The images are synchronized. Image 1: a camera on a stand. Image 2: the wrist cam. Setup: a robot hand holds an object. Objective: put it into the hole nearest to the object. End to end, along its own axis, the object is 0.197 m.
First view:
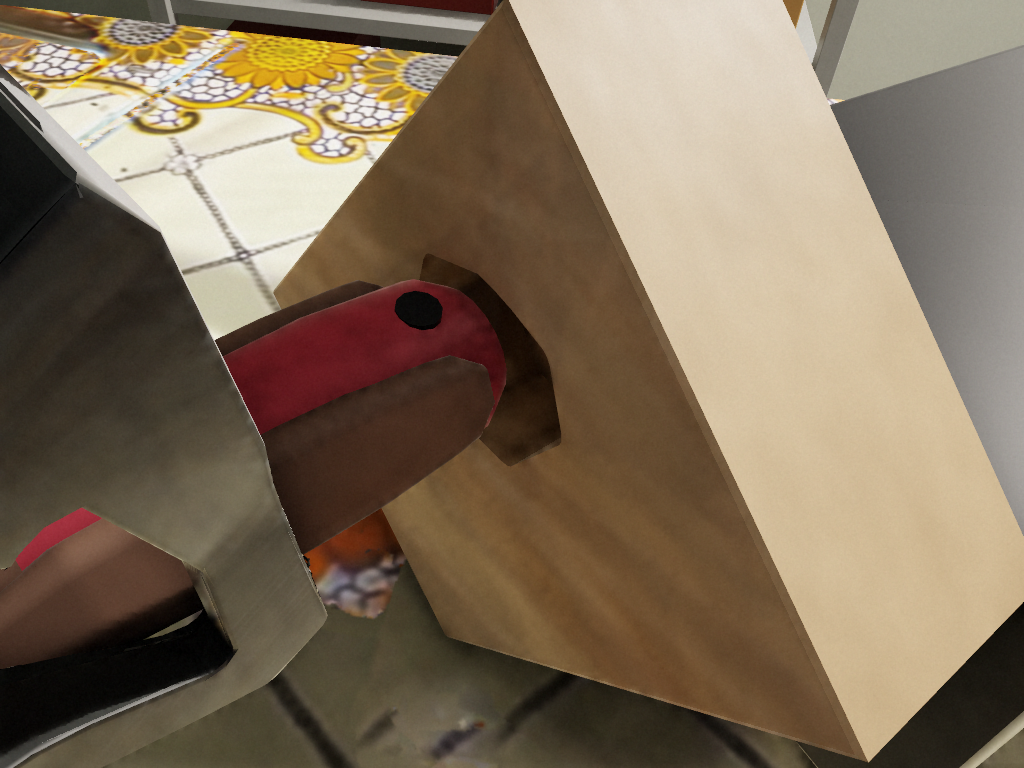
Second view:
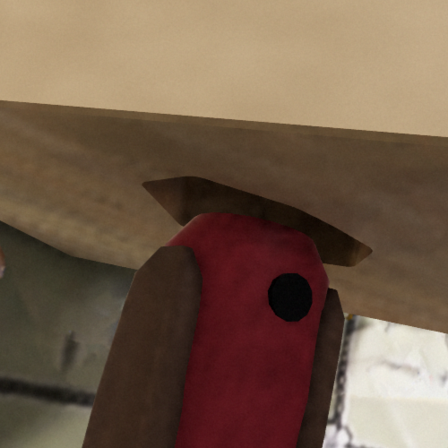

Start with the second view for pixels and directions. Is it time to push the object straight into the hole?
Not yet. Tilt the object's back end 4° left, pivoting on its leading end. Shift the object 4.3 mm farther from the camera. Then push it straight in.
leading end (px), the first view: [470, 341]
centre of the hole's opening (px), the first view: [482, 363]
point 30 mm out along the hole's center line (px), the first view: [301, 455]
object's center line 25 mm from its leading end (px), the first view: [324, 419]
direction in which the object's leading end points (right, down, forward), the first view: [0.74, -0.43, 0.51]
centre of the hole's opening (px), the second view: [254, 226]
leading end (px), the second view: [255, 227]
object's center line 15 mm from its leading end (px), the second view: [232, 330]
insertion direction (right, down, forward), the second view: [0.26, -0.90, 0.34]
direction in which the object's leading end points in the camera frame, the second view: [0.20, -0.92, 0.33]
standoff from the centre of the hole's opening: 1.2 mm
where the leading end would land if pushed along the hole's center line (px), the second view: [258, 219]
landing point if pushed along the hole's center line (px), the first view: [477, 338]
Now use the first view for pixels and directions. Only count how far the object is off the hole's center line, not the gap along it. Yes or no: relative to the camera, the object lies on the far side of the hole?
No
